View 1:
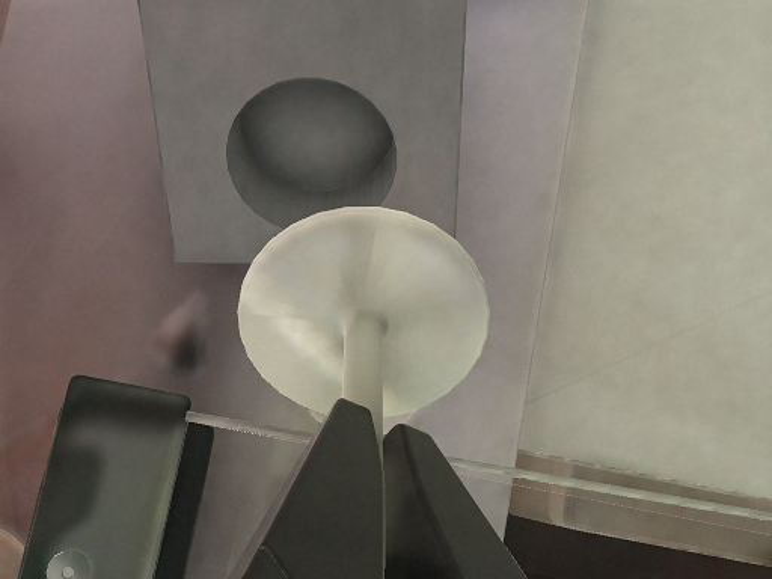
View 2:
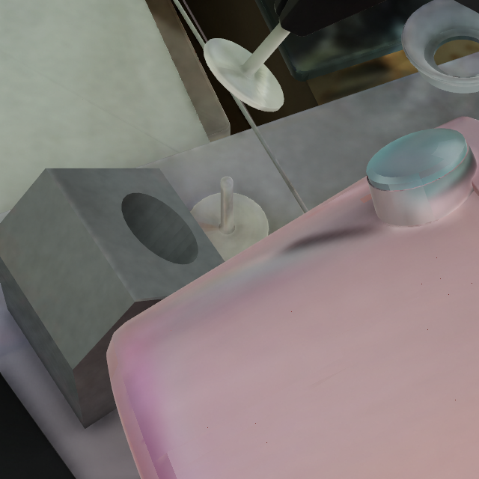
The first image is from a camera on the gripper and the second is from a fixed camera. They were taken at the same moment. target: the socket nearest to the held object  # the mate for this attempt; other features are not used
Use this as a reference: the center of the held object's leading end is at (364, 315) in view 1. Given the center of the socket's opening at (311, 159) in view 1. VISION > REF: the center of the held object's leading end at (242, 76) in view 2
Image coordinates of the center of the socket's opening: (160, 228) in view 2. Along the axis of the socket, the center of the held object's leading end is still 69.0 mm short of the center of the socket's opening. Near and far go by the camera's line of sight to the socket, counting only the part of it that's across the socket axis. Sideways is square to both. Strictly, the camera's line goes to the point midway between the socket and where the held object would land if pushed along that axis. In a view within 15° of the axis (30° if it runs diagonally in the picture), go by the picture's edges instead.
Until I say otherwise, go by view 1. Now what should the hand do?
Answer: Move the held object 11.1 mm left and 9.1 mm away from the camera. Then slide it straight in.
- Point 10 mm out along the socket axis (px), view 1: (308, 181)
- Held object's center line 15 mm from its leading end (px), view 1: (362, 381)
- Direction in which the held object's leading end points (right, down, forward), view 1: [-0.01, -0.54, 0.84]
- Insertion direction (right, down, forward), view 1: [0.00, -0.54, 0.84]
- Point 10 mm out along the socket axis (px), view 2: (175, 210)
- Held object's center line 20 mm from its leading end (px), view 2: (276, 37)
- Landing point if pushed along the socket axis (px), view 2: (130, 204)
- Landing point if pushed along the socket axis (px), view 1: (369, 124)
